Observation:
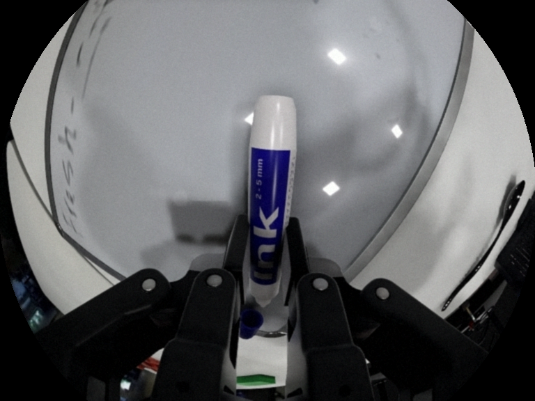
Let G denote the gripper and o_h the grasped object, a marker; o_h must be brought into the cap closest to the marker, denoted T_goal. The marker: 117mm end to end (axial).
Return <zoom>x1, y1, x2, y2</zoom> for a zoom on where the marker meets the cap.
<zoom>200, 250, 300, 350</zoom>
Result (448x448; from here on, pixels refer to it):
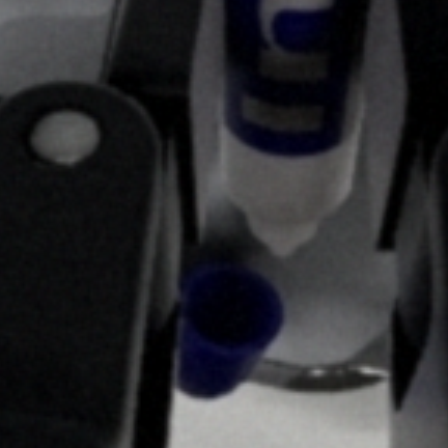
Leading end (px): (281,245)

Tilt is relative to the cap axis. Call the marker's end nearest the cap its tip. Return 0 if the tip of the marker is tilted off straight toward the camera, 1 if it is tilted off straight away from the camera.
1

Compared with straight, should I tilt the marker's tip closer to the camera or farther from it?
Closer to the camera.
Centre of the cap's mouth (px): (229,308)

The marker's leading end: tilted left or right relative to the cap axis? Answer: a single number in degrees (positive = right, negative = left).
11

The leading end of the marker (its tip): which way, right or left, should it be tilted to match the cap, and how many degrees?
Left, 11°
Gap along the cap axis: 21 mm
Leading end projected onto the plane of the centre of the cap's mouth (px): (250,309)

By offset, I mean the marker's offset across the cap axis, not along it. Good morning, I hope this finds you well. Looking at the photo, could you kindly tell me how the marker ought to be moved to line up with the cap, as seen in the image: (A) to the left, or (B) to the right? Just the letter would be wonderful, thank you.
A

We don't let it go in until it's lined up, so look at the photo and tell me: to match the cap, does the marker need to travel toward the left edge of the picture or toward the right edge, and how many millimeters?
Toward the left edge, 3 mm

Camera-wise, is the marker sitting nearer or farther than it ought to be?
farther

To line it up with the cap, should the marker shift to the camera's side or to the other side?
the camera's side
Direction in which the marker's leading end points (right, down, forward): [-0.05, 0.91, 0.42]
